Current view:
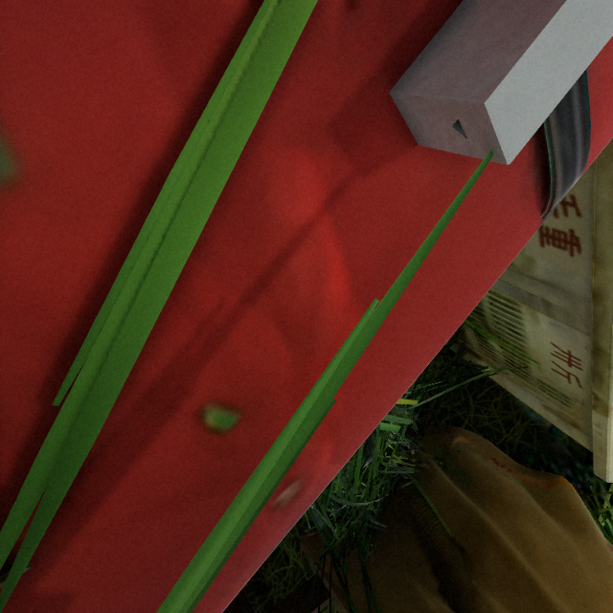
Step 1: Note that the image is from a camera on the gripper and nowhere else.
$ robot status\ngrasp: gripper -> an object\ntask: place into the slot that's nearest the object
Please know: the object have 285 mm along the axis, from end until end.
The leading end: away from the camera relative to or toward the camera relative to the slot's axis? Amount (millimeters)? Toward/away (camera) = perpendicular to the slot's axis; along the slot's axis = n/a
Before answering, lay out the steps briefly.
Leading end at (491, 151), slot at (457, 127)
Gap along the axis ≈ 0.5 mm
Pushed straight in, it lands at (492, 150)
Its miss has a component of 3.3 px toward the camera
Scale that way ≈ 2.43 px/mm
Offset = 3.3 / 2.43 = 1.4 mm
So: Toward, 1.4 mm
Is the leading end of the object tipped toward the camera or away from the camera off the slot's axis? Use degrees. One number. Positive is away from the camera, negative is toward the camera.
3
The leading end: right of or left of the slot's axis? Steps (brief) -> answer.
Leading end at (491, 151), slot at (457, 127)
Gap along the axis ≈ 0.5 mm
Pushed straight in, it lands at (492, 150)
Its miss has a component of 41.9 px right
Scale that way ≈ 4.53 px/mm
Offset = 41.9 / 4.53 = 9.2 mm
So: Right
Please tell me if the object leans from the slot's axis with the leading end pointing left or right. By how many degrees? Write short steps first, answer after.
Leading end at (491, 151)
50 mm back along its center line: (360, 338)
If it were straight, that would be at (349, 330)
The difference has a component of 13.5 px right
At about 4.66 px/mm, that's 13.5 / 4.66 = 2.9 mm
Its tail end leans asin(2.9 / 50) = 3° that way, so its leading end points left
So: Left, 3 degrees
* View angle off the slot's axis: 62 degrees
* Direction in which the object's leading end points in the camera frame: [0.58, -0.81, 0.06]
